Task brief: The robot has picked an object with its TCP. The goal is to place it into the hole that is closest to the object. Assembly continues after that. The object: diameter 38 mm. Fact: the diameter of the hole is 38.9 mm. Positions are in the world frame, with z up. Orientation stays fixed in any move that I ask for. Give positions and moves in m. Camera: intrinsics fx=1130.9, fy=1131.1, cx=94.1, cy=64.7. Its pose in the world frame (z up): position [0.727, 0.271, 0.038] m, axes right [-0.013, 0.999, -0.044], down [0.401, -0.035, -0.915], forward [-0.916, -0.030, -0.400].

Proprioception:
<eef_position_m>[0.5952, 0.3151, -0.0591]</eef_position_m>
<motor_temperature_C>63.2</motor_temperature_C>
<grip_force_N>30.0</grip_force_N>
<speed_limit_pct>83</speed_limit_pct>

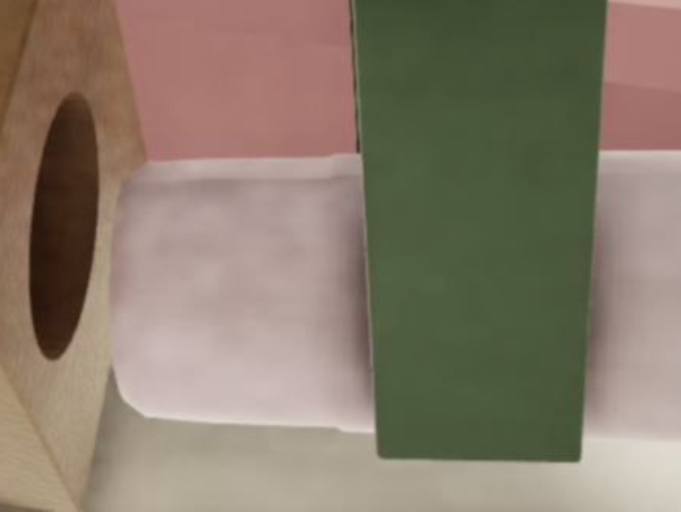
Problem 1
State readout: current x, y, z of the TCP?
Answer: [0.5952, 0.3151, -0.0591]
